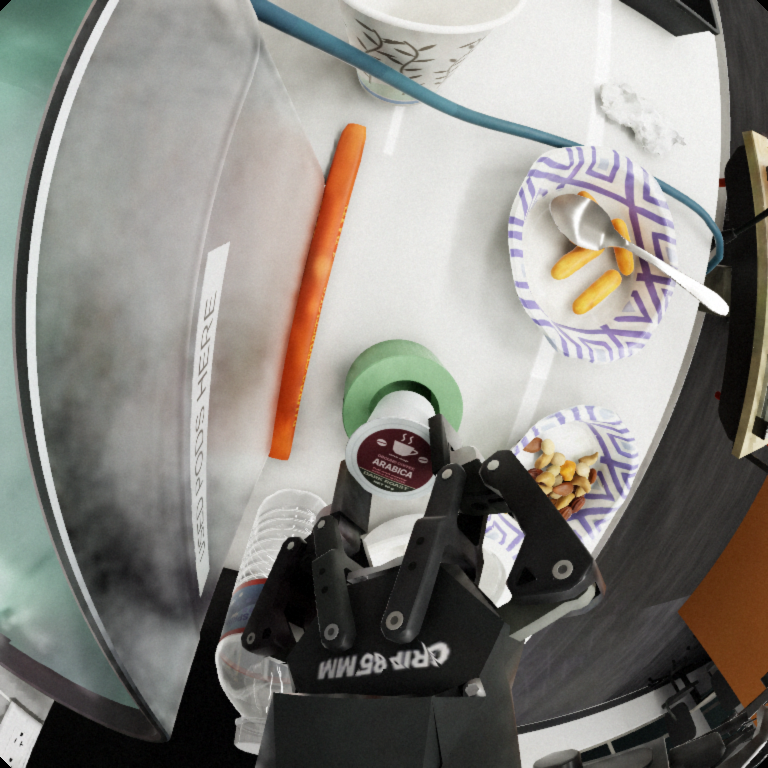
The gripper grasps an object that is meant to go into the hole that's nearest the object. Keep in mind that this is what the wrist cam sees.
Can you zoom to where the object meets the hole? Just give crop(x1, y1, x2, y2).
crop(340, 350, 480, 490)
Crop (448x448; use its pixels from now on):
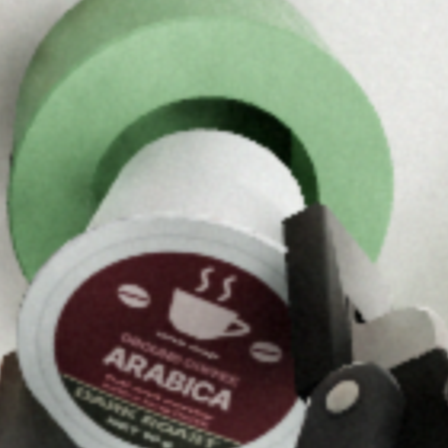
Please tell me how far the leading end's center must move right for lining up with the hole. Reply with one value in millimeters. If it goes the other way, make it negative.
0
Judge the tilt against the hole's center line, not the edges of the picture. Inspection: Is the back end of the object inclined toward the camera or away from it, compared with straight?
The back end is inclined 2° away from the camera.
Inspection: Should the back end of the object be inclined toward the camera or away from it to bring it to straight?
The back end should be inclined 2° toward the camera.
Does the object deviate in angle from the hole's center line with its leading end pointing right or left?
Right
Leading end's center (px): x=207, y=215
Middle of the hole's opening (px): x=204, y=207
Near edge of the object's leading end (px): x=181, y=128
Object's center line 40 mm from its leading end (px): x=184, y=343
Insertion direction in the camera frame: [-0.07, -0.32, 0.94]
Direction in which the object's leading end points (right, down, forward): [0.14, -0.41, 0.90]
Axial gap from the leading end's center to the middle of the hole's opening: 4 mm
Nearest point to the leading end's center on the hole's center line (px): x=206, y=215
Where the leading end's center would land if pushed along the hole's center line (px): x=205, y=207
